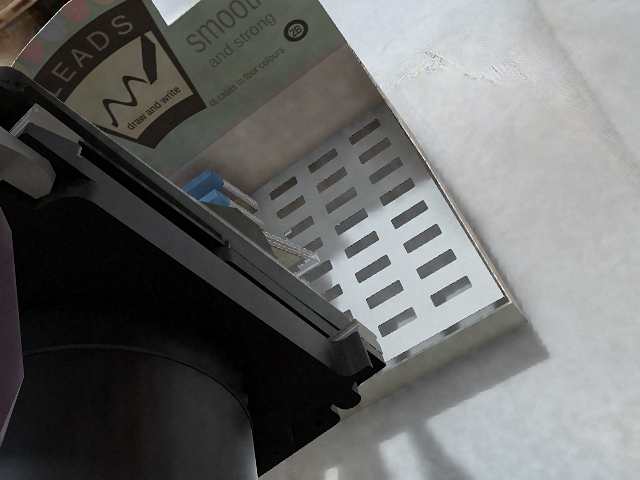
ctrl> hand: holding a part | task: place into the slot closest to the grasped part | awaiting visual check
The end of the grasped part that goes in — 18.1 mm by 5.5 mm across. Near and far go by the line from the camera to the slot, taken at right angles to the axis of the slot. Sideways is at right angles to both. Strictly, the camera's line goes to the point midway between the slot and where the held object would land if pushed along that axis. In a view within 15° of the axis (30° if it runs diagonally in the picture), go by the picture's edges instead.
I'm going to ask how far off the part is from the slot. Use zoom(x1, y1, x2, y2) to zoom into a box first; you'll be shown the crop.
zoom(250, 210, 350, 310)
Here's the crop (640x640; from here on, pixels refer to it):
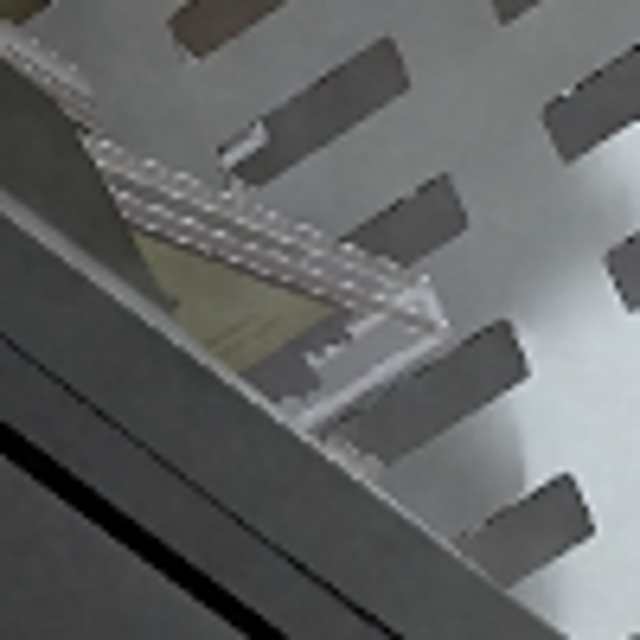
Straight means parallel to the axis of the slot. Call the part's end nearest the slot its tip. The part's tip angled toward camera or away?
away
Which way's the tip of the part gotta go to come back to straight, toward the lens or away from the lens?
Toward
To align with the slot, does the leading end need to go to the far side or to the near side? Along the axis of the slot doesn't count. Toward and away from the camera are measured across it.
Near side
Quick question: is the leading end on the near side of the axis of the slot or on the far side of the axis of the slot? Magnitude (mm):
3.8 mm to the far side
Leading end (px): (349, 368)
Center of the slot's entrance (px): (424, 405)
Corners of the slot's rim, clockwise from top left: (317, 433), (508, 312), (534, 376), (341, 497)
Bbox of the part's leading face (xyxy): [243, 275, 459, 459]
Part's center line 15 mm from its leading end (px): (240, 328)
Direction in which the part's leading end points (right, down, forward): [0.49, 0.23, 0.84]
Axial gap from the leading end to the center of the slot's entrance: 5.2 mm
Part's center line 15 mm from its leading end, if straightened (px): (239, 300)
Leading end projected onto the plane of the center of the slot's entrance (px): (385, 390)
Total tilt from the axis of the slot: 8°
